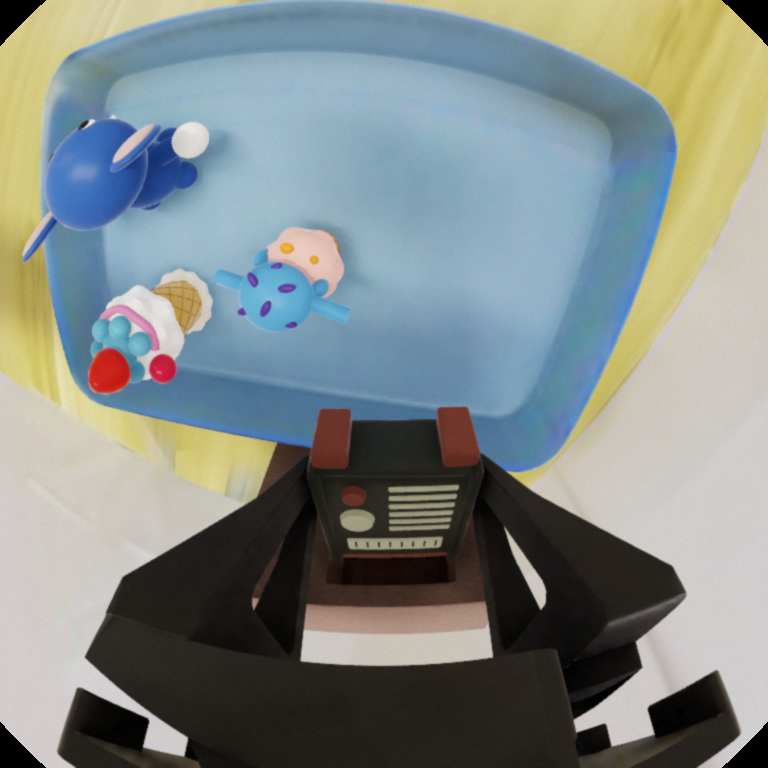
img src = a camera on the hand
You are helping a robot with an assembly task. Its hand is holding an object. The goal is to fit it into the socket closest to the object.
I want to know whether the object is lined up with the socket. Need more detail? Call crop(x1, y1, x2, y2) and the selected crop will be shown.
crop(240, 320, 530, 610)
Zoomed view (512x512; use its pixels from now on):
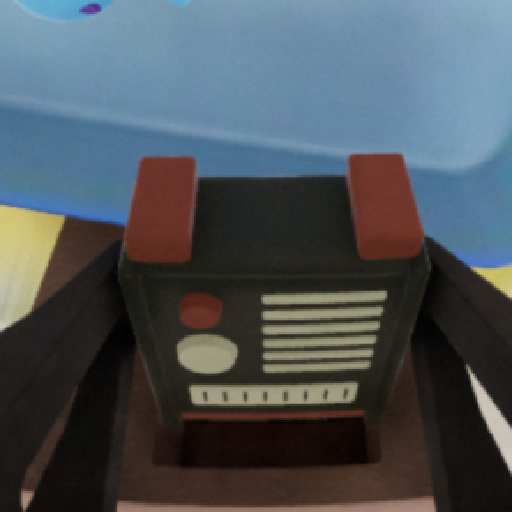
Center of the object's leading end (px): (272, 386)
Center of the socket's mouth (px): (266, 415)
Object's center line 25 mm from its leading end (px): (272, 329)
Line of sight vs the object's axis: 28°
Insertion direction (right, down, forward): [0.08, 0.84, 0.54]
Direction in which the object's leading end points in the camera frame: [0.02, 0.80, 0.59]
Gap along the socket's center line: 4.0 mm
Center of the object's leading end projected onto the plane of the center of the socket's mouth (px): (273, 394)
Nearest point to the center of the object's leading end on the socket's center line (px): (264, 406)
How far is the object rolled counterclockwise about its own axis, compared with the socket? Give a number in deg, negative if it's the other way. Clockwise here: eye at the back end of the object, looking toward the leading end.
+1
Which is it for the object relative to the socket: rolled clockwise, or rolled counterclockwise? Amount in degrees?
1° counterclockwise
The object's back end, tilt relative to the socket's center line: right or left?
Right
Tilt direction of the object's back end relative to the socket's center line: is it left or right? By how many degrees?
3° right
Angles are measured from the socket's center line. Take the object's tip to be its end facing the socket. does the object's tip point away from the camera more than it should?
yes
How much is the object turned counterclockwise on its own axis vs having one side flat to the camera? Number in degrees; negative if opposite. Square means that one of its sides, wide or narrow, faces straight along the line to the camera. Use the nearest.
+1
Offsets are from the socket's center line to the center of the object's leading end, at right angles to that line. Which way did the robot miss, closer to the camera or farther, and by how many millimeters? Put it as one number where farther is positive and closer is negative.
+5.5 mm
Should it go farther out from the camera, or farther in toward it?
Farther in toward the camera, 5.5 mm.
